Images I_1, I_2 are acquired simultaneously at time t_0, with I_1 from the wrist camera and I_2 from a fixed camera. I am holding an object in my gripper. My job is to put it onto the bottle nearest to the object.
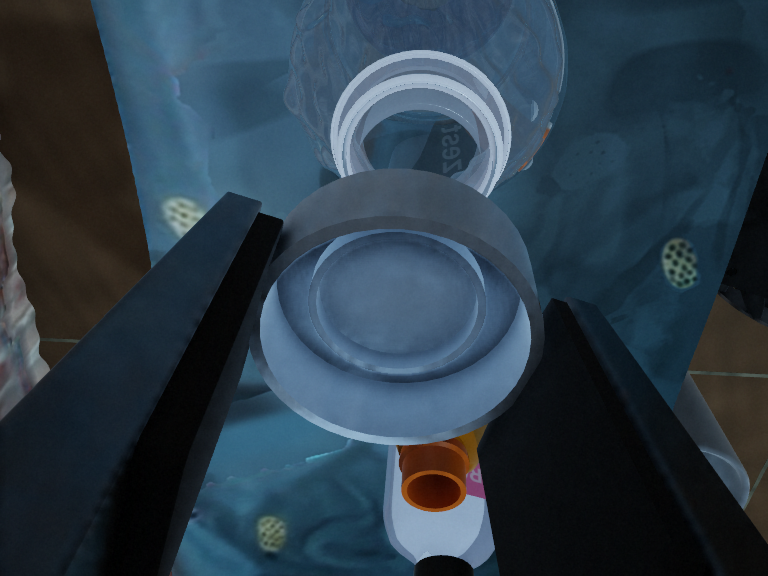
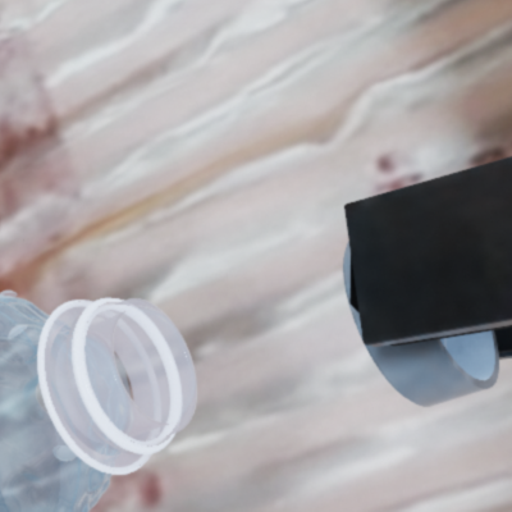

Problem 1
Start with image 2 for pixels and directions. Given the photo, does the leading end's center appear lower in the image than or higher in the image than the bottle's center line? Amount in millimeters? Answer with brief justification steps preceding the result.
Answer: Leading end at [391, 318], bottle at [154, 364]
Gap along the axis ≈ 52.3 mm
Pushed straight on, it lands at [172, 398]
Its miss has a component of 38.6 px down in the image
Scale that way ≈ 4.74 px/mm
Offset = 38.6 / 4.74 = 8.1 mm
Final answer: lower, 8.1 mm
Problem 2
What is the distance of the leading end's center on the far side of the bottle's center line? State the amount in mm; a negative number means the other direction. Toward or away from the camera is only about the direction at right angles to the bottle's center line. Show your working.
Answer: Image 2: leading end at [391, 318], bottle at [154, 364]
Image 1: leading end at [398, 285], bottle at [418, 171]
Let g be the gap along the axis, d the offset away from image 2's camera, and s the offset downward in image 2
s ≈ 8.1 mm
In image 2 it looks 44.0 mm out along the axis: 0.82 g + 0.57 d - 0.01 s = 44.0
In image 1 it looks -1.8 mm across the axis (right is positive): -1.0 d + 0.03 s = -1.8
Solving: g = 52.3 mm, d = 2.0 mm
Final answer: 2.0
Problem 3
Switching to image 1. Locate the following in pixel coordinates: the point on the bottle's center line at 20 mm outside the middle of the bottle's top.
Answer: [415, 219]
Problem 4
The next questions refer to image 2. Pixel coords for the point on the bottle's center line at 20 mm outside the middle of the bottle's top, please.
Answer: [229, 334]
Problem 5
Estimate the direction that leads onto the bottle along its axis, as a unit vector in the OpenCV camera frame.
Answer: [-0.74, 0.39, 0.55]
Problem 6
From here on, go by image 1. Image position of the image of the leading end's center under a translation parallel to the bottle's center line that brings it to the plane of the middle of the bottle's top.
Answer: [411, 132]
